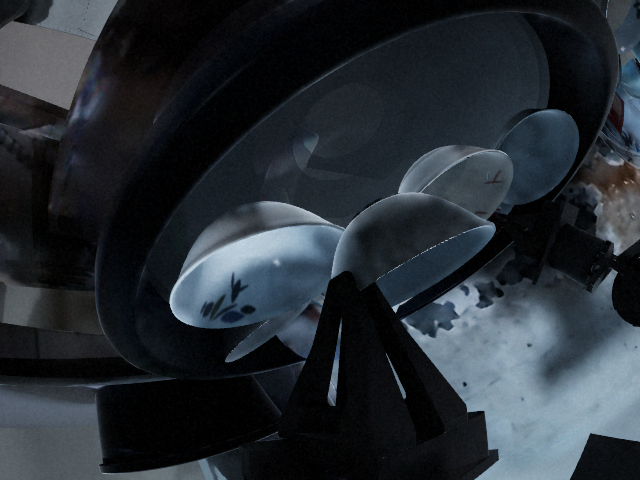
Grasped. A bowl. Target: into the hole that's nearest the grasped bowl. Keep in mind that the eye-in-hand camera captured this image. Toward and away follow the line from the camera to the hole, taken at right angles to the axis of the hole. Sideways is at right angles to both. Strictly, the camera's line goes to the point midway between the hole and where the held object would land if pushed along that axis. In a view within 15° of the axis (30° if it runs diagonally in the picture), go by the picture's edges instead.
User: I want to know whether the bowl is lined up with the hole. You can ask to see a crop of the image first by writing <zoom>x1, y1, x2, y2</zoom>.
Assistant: <zoom>230, 20, 540, 330</zoom>
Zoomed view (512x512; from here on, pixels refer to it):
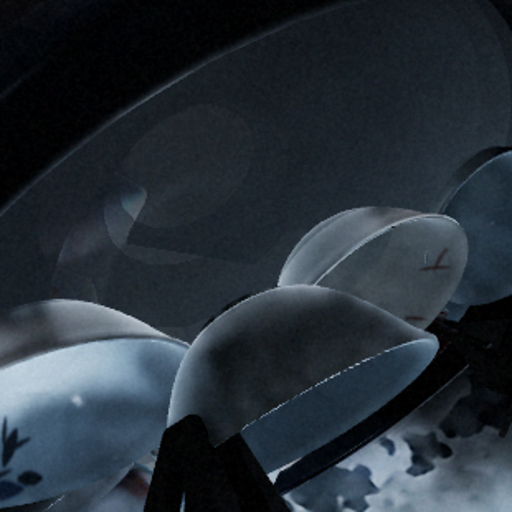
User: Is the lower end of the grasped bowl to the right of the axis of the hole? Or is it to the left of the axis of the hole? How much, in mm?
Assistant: 17.2 mm left
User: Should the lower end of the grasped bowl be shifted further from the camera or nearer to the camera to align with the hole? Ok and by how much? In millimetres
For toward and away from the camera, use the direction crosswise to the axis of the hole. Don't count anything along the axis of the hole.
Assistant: 14.2 mm nearer
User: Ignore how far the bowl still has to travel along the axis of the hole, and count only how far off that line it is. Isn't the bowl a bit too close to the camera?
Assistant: No
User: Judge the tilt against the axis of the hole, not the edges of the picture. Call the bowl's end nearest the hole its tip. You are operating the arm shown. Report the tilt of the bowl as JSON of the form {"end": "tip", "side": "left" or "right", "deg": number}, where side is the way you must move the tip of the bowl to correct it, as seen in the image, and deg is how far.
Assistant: {"end": "tip", "side": "left", "deg": 2}
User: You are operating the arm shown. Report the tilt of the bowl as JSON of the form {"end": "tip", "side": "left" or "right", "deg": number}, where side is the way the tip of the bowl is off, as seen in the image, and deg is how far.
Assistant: {"end": "tip", "side": "right", "deg": 2}
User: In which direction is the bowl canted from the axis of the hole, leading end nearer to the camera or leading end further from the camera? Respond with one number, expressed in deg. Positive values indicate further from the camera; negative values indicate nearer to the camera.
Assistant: -2
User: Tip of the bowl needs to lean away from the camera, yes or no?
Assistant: Yes
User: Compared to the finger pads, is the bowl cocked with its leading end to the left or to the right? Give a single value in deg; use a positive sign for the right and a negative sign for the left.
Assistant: -15
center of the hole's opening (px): [203, 190]
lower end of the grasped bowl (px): [246, 323]
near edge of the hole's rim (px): [156, 123]
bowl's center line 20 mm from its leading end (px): [271, 366]
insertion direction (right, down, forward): [-0.40, -0.79, 0.46]
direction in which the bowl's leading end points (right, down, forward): [-0.38, -0.82, 0.43]
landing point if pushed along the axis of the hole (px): [183, 231]
